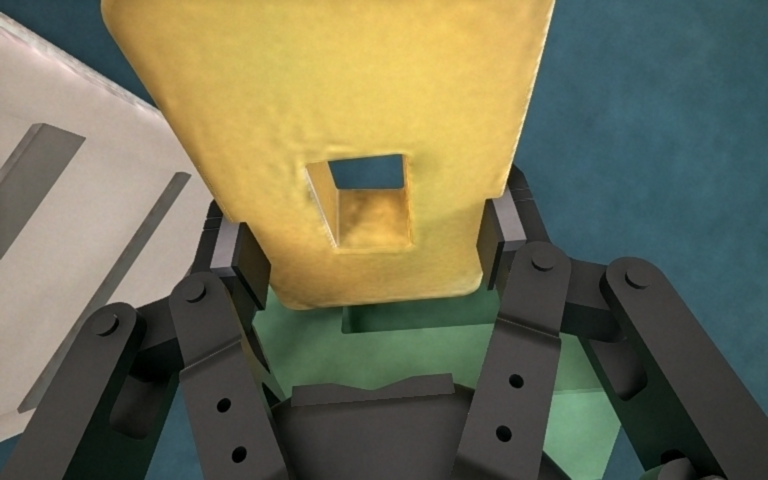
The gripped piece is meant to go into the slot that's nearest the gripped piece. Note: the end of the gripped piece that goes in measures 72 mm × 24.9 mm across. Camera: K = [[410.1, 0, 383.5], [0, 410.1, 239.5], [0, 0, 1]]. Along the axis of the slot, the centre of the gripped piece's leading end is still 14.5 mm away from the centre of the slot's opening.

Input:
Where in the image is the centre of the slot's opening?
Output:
(438, 301)
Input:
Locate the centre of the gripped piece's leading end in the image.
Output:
(379, 275)
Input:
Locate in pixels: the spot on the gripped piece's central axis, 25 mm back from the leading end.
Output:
(374, 239)
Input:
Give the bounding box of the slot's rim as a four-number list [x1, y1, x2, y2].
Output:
[340, 273, 547, 334]
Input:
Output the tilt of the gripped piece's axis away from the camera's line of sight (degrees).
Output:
29°
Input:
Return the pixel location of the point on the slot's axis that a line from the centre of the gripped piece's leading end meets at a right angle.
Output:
(438, 271)
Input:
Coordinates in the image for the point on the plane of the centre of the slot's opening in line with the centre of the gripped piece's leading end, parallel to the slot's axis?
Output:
(382, 305)
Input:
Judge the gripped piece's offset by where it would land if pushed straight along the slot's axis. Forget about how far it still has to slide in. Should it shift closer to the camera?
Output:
No
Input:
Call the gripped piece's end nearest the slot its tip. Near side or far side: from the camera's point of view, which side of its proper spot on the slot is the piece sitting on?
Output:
Near side
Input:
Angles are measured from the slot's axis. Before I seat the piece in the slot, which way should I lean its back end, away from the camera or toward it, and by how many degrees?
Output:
Away from the camera, by 26 degrees.
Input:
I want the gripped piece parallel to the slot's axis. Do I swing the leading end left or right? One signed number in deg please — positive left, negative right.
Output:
0
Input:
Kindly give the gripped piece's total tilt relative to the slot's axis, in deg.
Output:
26°
